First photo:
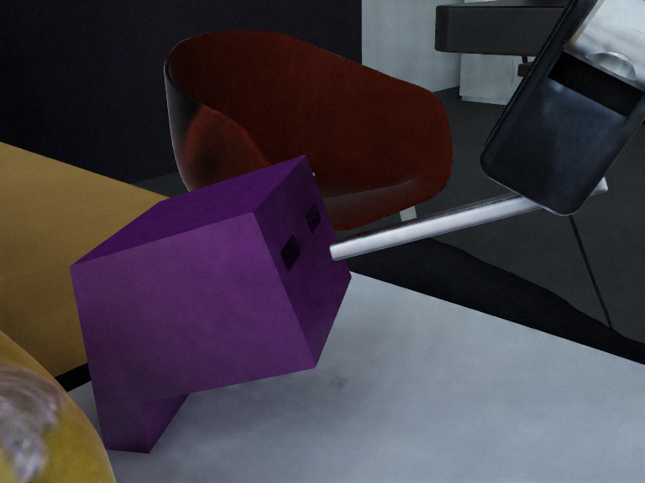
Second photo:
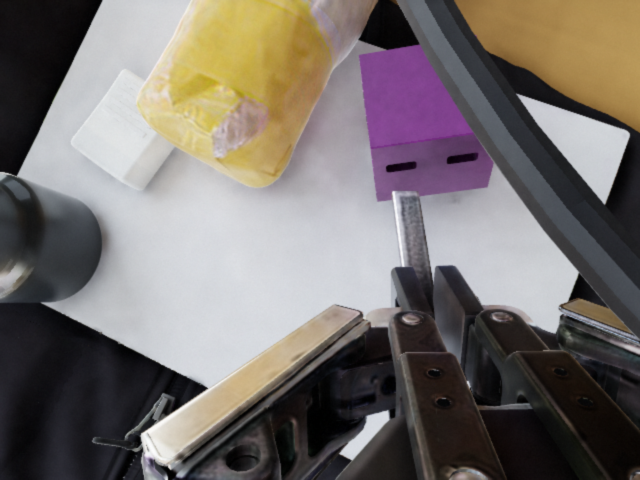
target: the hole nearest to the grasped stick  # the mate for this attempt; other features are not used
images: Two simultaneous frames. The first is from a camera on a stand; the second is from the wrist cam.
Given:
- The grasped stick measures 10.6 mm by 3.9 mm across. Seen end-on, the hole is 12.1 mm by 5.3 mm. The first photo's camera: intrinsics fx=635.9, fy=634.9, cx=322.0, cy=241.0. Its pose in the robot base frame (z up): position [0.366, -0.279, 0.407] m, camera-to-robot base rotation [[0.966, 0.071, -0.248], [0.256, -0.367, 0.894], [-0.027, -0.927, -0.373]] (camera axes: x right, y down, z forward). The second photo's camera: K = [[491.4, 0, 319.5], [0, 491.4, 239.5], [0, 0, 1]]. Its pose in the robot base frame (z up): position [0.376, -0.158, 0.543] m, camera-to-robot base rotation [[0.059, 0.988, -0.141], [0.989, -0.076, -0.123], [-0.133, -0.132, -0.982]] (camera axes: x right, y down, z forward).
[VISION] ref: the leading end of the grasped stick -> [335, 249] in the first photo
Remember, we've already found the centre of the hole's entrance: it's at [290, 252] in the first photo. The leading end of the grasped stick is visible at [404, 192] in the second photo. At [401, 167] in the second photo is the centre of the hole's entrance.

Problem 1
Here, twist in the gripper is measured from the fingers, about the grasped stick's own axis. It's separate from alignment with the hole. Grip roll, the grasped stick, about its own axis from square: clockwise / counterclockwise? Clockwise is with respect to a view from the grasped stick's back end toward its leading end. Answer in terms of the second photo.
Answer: clockwise

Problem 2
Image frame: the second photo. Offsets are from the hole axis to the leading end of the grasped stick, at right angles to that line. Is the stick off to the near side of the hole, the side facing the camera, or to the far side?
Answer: far

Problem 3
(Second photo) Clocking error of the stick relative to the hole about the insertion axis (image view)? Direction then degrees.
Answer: CW 13 deg

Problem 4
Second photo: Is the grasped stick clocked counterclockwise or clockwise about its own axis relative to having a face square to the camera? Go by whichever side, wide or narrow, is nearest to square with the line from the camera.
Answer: clockwise

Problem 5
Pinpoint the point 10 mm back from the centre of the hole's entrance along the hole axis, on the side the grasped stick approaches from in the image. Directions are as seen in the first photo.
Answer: [329, 242]

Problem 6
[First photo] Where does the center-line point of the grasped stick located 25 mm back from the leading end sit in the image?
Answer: [441, 222]

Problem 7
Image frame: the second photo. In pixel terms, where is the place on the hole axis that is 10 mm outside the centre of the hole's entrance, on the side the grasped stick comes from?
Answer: [404, 188]

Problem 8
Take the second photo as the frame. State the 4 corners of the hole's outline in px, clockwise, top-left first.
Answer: [385, 165], [416, 160], [416, 168], [386, 172]

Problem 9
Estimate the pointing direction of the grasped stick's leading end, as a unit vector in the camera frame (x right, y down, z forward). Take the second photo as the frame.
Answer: [-0.04, -0.89, 0.45]

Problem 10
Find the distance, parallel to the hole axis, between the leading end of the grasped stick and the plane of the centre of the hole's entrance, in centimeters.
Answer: 1.07 cm

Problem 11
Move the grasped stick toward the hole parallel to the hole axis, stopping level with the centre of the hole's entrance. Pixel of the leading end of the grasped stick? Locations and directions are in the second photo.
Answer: [401, 170]

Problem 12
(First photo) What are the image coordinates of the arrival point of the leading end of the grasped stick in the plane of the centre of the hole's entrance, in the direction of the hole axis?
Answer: [294, 260]
